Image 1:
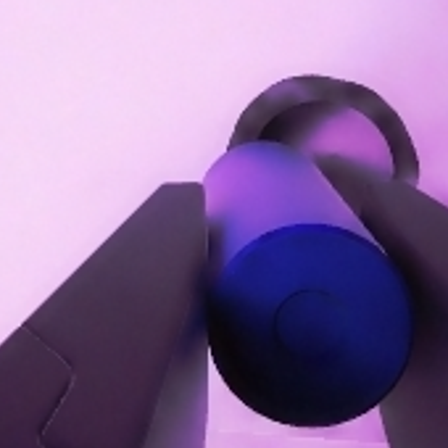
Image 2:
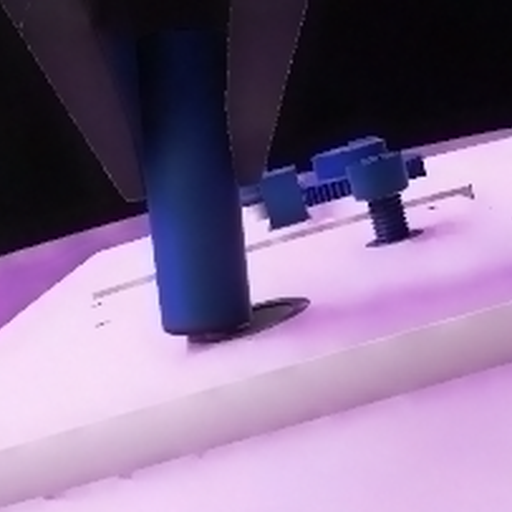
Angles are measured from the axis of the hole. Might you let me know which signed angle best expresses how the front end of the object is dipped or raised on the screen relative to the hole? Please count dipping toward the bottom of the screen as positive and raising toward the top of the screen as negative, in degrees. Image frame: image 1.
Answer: +4°
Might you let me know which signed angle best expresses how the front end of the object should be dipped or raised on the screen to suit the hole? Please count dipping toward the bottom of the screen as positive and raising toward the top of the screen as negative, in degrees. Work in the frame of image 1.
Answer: -4°
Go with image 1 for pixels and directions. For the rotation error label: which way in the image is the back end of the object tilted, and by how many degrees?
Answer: Right, 10°
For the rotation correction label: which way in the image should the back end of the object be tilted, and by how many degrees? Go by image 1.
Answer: Left, 10°
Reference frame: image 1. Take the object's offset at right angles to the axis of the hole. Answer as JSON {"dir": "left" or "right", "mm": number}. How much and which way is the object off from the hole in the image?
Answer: {"dir": "left", "mm": 6}
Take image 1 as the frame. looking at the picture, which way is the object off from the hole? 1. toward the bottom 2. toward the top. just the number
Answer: 1
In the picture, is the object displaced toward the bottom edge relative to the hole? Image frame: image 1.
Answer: Yes
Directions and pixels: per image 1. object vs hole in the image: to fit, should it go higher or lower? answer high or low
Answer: high
